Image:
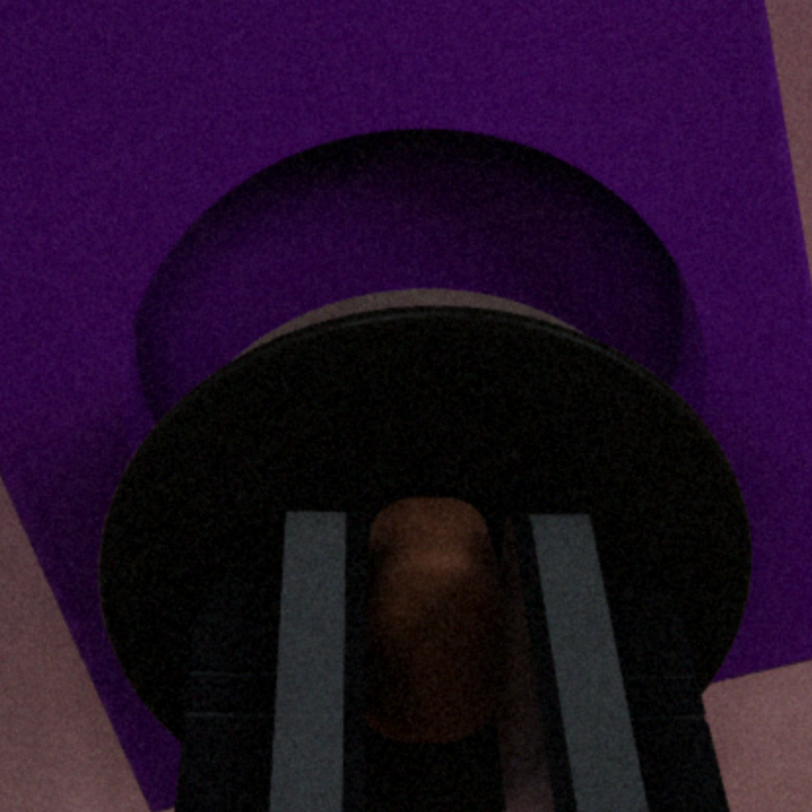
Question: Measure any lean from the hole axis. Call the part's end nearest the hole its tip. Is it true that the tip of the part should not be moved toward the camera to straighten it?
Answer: Yes
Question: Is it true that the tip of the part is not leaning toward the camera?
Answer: No
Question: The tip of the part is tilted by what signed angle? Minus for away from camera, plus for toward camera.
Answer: +4°
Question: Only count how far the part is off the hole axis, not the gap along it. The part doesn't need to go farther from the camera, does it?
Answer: No, it doesn't.
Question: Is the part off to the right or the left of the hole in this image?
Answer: The left
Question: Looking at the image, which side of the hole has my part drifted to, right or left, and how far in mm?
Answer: Left, 0.6 mm
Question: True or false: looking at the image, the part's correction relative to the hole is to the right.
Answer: True
